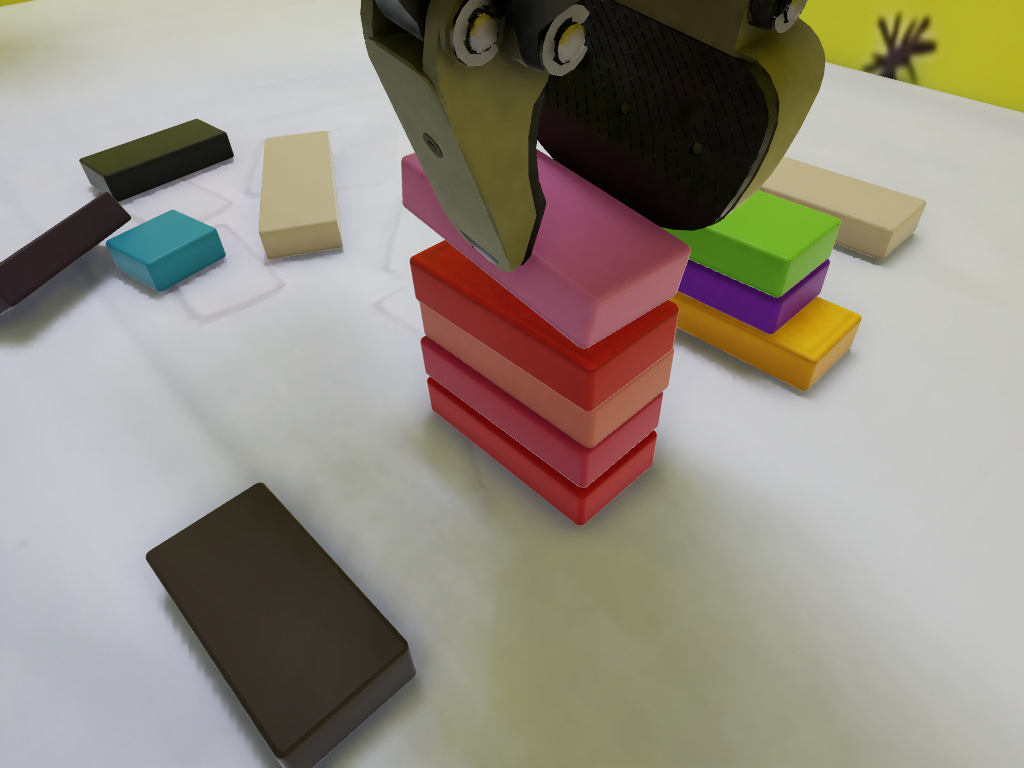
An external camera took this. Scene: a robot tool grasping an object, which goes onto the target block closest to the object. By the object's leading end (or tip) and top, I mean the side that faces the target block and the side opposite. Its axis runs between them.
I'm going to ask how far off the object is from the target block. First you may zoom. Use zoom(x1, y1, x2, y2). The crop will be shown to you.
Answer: zoom(340, 0, 810, 470)
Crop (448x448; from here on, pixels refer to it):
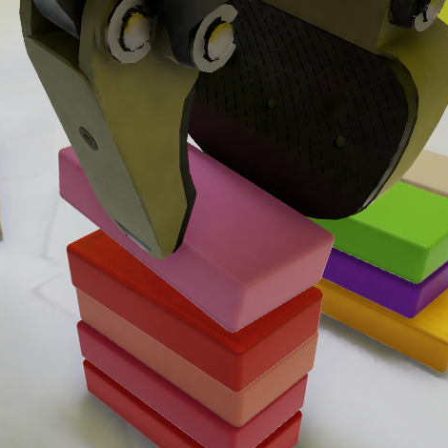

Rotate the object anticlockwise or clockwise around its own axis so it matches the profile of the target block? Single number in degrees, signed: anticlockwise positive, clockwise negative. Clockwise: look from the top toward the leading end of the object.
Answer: +2

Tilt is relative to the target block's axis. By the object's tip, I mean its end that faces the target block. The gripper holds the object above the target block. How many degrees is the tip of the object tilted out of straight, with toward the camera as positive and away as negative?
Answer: -4°

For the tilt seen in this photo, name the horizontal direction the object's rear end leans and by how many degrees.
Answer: Right, 8°
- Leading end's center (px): [183, 237]
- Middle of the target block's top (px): [186, 266]
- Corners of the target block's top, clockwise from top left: [61, 244], [148, 201], [328, 290], [239, 354]
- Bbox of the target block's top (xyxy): [61, 201, 328, 354]
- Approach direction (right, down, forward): [0.04, 0.73, 0.68]
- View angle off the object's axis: 54 deg
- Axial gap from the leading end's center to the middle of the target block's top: 7.7 mm
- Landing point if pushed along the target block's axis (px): [184, 265]
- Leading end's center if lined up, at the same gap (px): [186, 238]
